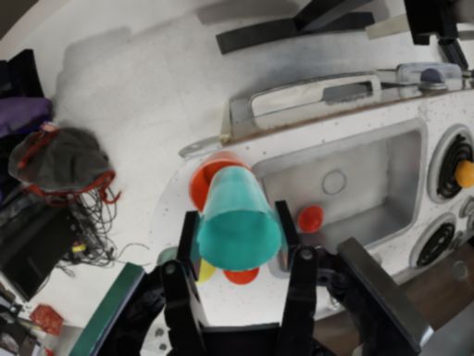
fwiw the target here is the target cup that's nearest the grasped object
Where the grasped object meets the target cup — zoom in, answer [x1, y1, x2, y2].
[160, 120, 300, 260]
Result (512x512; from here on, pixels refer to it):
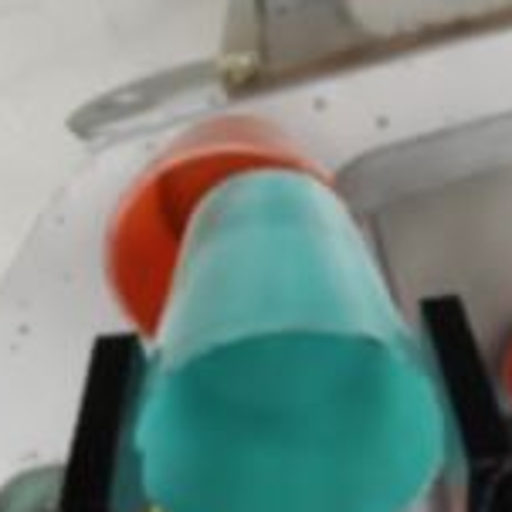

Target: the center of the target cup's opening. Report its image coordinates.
[232, 266]

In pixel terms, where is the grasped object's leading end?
[269, 243]

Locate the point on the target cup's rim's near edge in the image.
[229, 152]

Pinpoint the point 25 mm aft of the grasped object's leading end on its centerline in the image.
[275, 307]

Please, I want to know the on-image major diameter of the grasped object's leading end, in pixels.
168

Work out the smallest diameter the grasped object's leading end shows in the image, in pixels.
146

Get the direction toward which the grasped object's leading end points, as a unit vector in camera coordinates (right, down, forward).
[-0.06, -0.45, 0.89]

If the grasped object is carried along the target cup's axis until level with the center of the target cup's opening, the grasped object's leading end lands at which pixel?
[269, 241]

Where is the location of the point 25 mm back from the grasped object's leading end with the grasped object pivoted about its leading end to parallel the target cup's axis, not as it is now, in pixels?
[273, 302]

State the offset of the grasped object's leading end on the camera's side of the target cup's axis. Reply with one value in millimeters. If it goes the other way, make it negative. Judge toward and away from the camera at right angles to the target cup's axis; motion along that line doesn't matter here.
6

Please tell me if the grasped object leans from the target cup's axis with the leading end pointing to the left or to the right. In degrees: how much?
1° left

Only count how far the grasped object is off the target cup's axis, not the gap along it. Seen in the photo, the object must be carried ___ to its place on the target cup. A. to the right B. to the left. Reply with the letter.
B

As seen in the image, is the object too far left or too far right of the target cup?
Too far right

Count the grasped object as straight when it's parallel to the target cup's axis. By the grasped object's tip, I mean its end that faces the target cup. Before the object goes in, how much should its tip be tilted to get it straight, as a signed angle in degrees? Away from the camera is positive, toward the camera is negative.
+2°

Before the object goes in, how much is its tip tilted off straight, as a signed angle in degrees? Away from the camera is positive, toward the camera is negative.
-2°
